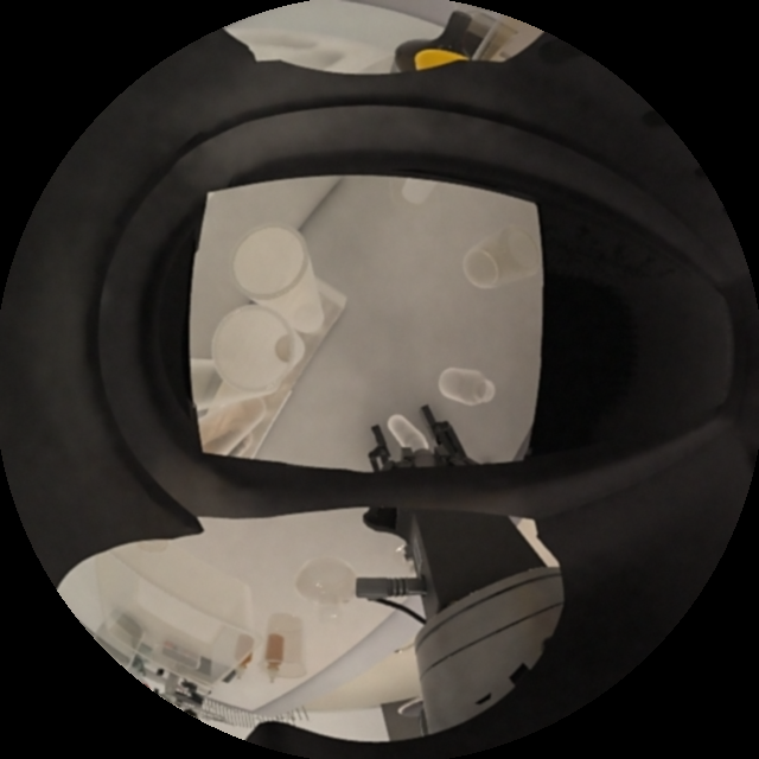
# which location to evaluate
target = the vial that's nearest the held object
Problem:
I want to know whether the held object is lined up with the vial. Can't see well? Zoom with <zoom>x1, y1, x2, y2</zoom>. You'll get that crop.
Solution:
<zoom>360, 430, 480, 550</zoom>
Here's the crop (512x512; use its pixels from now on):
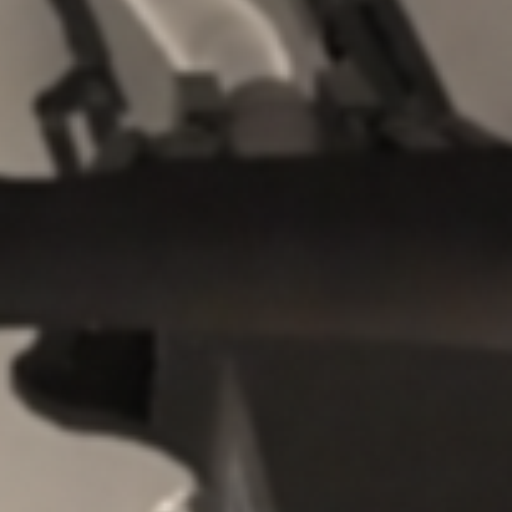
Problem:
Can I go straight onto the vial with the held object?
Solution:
Not yet. Tilt the held object's rear end 8 deg right and 3 deg up in the image, pivoting on its leading end. Move the held object 1 mm left and 8 mm up in the image. Then slide it straight on.
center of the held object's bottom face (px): (260, 123)
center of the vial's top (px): (251, 78)
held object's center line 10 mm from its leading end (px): (270, 146)
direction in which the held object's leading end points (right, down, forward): [-0.04, -0.15, 0.99]
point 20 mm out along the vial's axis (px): (287, 117)
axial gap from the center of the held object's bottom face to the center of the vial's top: 3 mm
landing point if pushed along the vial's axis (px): (255, 117)
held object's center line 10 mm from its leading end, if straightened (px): (277, 143)
